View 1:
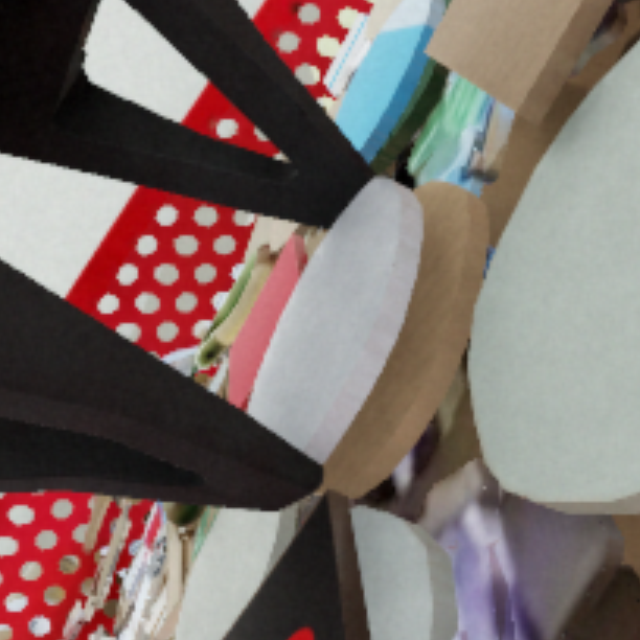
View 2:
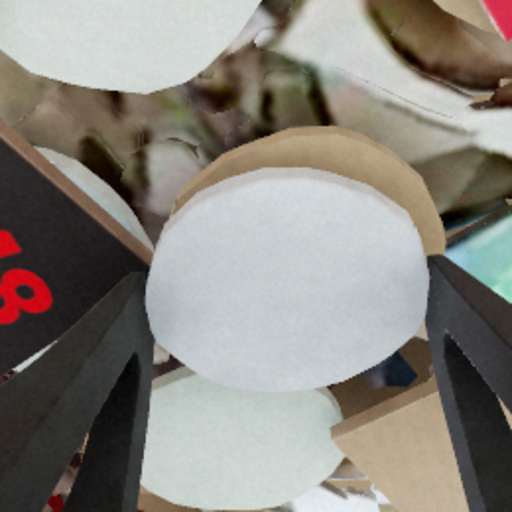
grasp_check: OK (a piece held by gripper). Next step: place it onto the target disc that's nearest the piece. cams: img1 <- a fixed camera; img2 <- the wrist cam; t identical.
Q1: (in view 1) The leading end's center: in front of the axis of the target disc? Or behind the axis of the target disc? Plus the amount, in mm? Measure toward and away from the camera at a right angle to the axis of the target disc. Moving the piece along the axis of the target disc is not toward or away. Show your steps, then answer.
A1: View 1: leading end at (336, 333), target disc at (370, 334)
View 2: leading end at (287, 288), target disc at (302, 263)
Let g be the gap along the axis, d the offset away from view 1's camera, and s the offset downward in view 1
s ≈ 2.3 mm
In view 1 it looks 5.1 mm out along the axis: 0.95 g + 0.32 d = 5.1
In view 2 it looks 4.3 mm out along the axis: 0.64 g - 0.59 d - 0.5 s = 4.3
Solving: g = 6.2 mm, d = -2.5 mm
Final answer: 2.5 mm in front
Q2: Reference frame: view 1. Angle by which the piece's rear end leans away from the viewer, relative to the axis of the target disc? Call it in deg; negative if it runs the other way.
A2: 0
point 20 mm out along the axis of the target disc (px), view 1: (264, 284)
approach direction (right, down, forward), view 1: [0.90, 0.40, 0.15]
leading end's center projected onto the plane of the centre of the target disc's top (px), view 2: (285, 267)
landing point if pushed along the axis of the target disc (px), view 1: (369, 348)
